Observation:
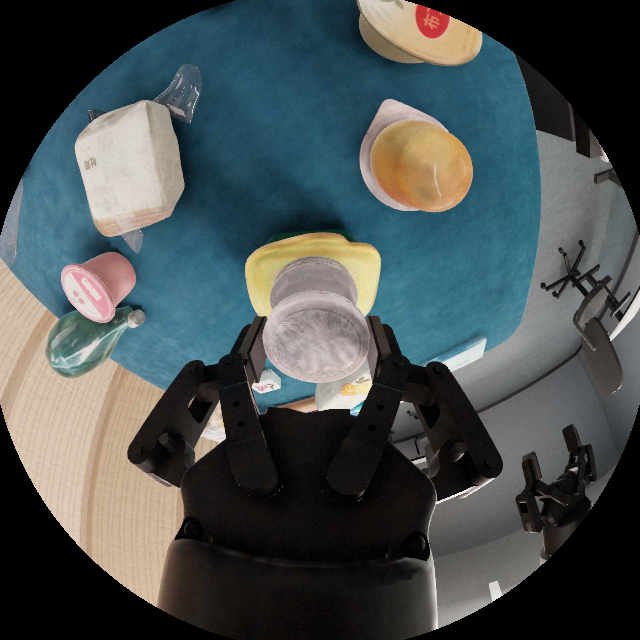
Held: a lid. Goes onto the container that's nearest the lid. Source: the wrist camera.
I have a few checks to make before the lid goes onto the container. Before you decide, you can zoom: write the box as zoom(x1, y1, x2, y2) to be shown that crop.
zoom(220, 250, 390, 420)
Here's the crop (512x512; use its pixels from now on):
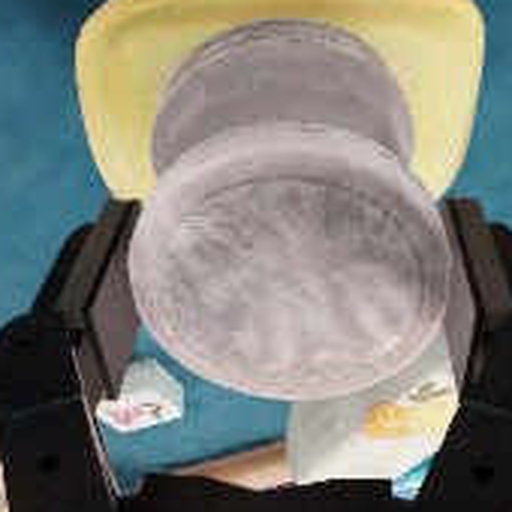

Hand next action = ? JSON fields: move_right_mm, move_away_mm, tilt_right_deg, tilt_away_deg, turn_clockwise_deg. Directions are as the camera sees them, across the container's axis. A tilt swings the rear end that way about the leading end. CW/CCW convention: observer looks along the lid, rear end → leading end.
{"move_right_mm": 0.6, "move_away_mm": 0.9, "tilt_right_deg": 5, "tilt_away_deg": 14, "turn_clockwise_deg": 0}
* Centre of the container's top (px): (286, 179)
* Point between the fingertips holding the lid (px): (291, 240)
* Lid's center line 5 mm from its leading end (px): (290, 277)
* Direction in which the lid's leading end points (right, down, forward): [0.03, -0.54, 0.84]
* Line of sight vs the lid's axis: 37.2 degrees
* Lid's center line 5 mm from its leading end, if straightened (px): (292, 282)
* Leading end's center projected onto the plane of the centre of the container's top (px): (283, 177)
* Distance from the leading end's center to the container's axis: 1.0 mm
